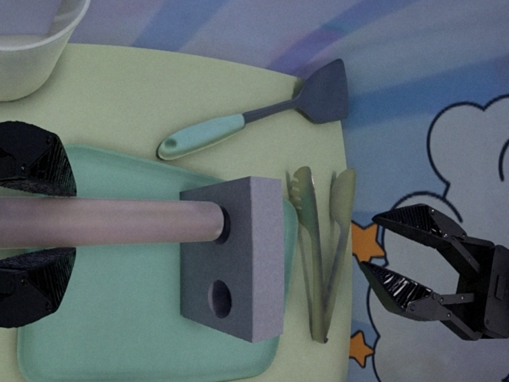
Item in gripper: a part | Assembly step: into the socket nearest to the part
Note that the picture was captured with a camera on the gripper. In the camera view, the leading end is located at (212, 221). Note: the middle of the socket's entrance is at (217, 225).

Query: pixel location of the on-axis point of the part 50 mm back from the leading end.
(155, 221)
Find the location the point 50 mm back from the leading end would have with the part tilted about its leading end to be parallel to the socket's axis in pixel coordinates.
(153, 222)
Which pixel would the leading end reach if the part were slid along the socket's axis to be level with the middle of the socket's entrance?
(226, 221)
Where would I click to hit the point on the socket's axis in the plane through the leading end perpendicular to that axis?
(204, 225)
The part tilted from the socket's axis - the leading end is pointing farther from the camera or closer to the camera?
Farther
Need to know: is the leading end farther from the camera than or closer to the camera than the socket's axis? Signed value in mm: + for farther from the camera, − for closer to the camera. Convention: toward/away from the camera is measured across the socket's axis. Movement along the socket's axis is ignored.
-11
